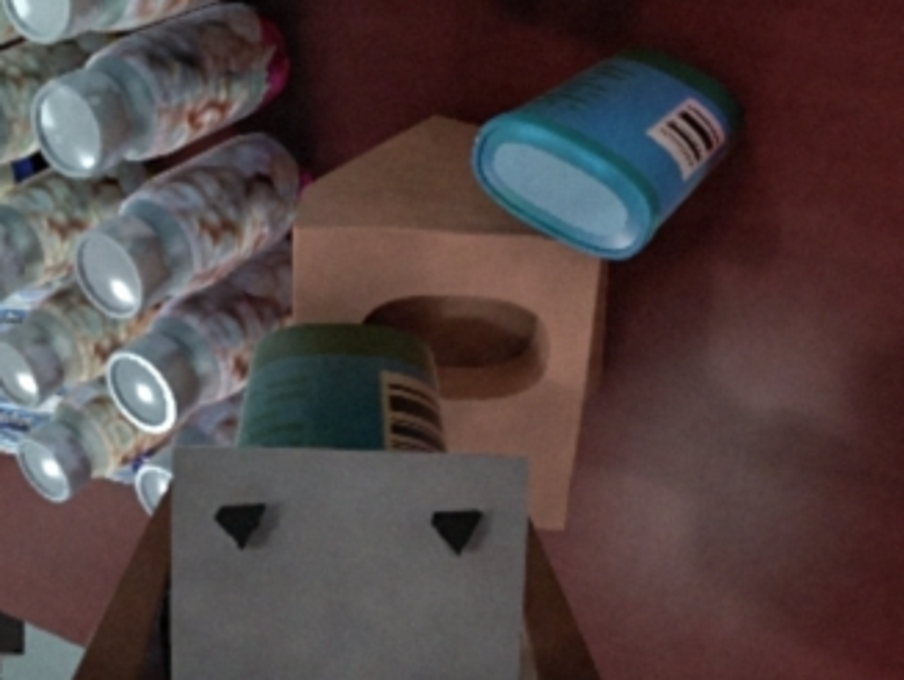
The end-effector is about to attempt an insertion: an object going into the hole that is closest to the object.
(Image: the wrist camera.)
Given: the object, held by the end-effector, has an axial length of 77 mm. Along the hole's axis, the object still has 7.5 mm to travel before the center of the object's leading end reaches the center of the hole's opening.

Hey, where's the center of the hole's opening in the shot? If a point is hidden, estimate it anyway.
(454, 348)

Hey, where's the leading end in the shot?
(342, 367)

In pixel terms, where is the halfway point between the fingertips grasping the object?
(341, 557)

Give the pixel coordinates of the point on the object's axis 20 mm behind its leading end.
(341, 413)

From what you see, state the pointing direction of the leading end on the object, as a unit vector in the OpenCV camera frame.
[0.00, -0.60, 0.80]

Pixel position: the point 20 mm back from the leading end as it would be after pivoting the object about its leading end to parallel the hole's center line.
(340, 405)

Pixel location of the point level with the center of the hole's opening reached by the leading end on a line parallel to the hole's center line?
(343, 355)

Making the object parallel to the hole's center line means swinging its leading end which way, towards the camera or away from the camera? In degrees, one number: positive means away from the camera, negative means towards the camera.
5

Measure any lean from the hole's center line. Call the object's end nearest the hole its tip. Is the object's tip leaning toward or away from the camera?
It's leaning toward the camera.

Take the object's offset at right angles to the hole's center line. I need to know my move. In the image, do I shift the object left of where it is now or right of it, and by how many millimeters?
Right of it, 24.4 mm

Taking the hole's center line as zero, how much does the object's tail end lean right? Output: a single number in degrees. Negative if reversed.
0
